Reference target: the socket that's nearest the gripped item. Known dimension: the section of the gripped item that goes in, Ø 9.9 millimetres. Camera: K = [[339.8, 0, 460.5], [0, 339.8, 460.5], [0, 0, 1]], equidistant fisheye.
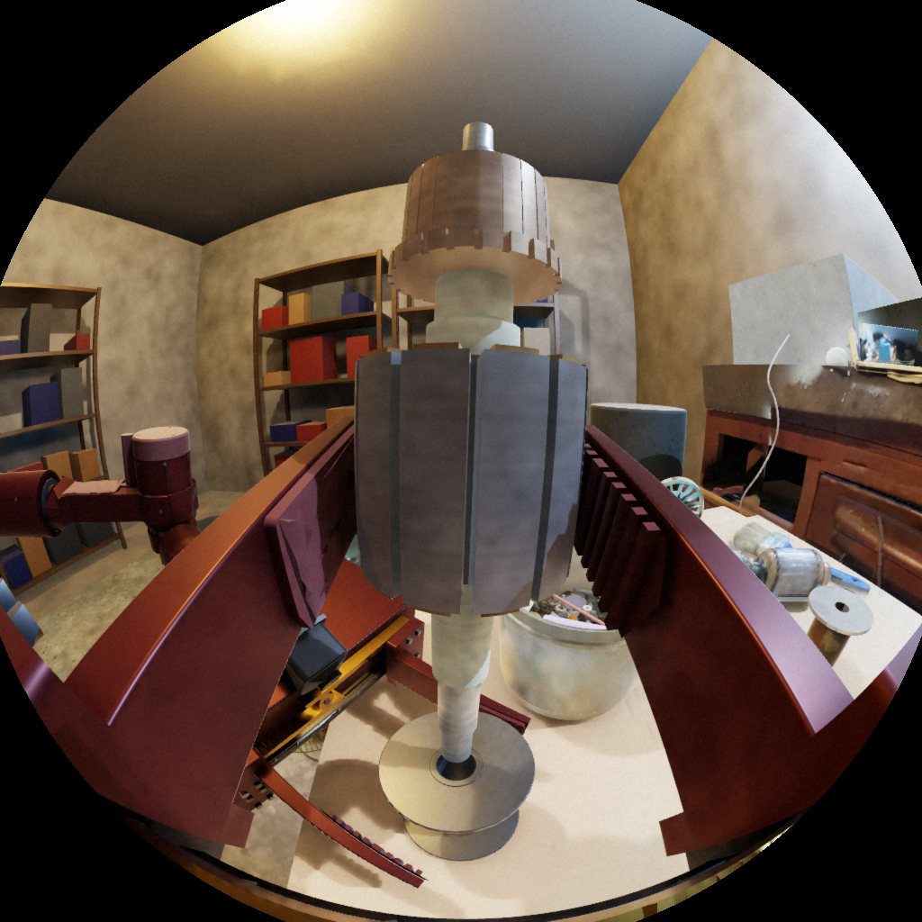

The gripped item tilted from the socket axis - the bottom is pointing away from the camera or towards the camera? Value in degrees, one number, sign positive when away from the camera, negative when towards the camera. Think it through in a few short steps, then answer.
Bottom at [456, 752]
50 mm back along its center line: [460, 655]
If it were straight, that would be at [448, 663]
The difference has a component of 6.9 px away from the camera
At about 2.67 px/mm, that's 6.9 / 2.67 = 2.6 mm
Its upper end leans asin(2.6 / 50) = 3° that way, so its bottom points towards the camera
=> -3
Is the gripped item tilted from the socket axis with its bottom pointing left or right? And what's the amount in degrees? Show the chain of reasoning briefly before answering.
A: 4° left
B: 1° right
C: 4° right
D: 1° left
Bottom at [456, 752]
50 mm back along its center line: [460, 655]
If it were straight, that would be at [448, 663]
The difference has a component of 12.8 px right
At about 3.93 px/mm, that's 12.8 / 3.93 = 3.3 mm
Its upper end leans asin(3.3 / 50) = 4° that way, so its bottom points left
=> A
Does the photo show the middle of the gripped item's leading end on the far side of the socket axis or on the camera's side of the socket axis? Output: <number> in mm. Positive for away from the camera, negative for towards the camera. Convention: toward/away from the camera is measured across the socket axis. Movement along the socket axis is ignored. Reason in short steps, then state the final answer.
Bottom at [456, 752], socket at [456, 764]
Gap along the axis ≈ 6.2 mm
Pushed straight in, it lands at [456, 760]
Its miss has a component of 4.6 px away from the camera
Scale that way ≈ 2.23 px/mm
Offset = 4.6 / 2.23 = 2.1 mm
=> 2.1
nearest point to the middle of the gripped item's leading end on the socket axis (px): [455, 757]
